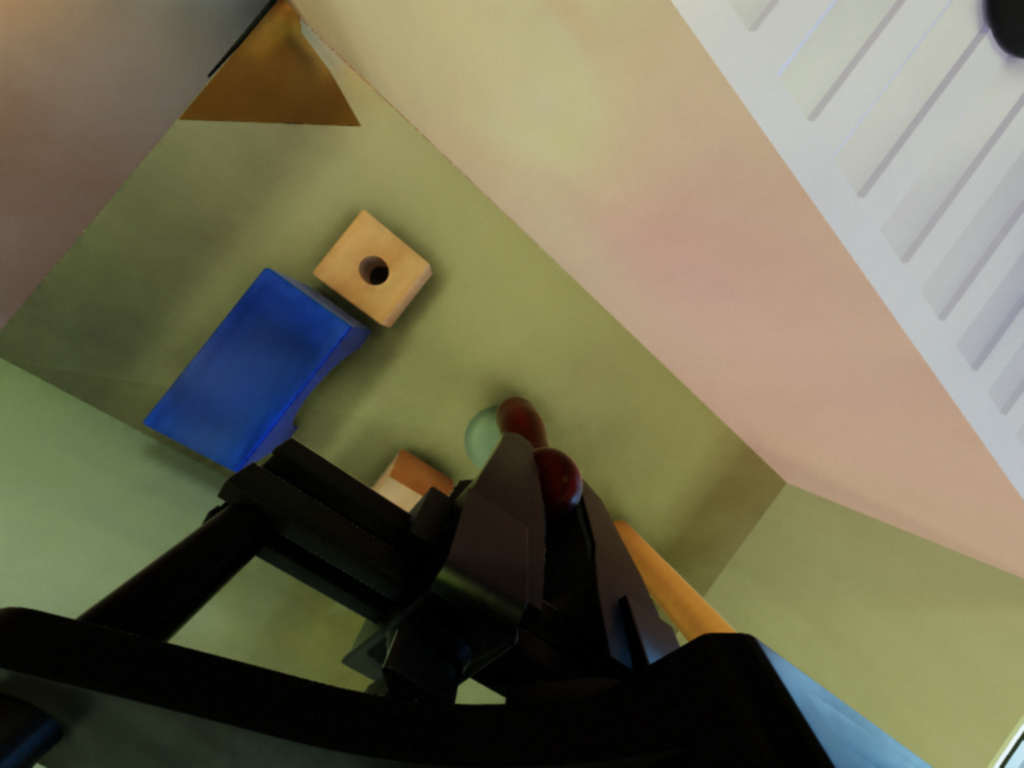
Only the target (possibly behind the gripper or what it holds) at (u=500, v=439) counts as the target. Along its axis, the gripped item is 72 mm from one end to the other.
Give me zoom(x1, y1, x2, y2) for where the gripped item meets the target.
zoom(430, 330, 630, 530)
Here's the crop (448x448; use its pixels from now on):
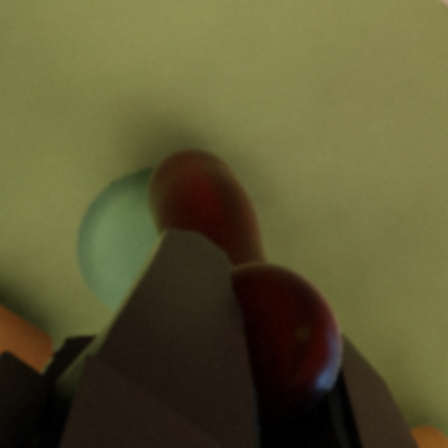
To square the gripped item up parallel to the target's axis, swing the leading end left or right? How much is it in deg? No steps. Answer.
4° left
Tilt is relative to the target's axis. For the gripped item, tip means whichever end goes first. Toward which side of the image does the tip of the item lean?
Right
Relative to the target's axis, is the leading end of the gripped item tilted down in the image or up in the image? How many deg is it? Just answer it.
4° up
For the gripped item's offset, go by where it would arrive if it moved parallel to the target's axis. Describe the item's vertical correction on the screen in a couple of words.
Move it down
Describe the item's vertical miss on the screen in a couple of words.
Too far up
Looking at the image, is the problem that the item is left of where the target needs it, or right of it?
It's right of it.
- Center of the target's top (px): (156, 245)
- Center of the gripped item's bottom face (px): (189, 186)
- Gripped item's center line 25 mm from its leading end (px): (209, 228)
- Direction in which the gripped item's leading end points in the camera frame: [-0.14, -0.20, 0.97]
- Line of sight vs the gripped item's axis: 19°
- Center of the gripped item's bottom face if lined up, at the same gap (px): (159, 250)
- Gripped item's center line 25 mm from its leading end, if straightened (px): (219, 217)
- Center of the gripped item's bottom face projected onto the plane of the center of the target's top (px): (185, 182)
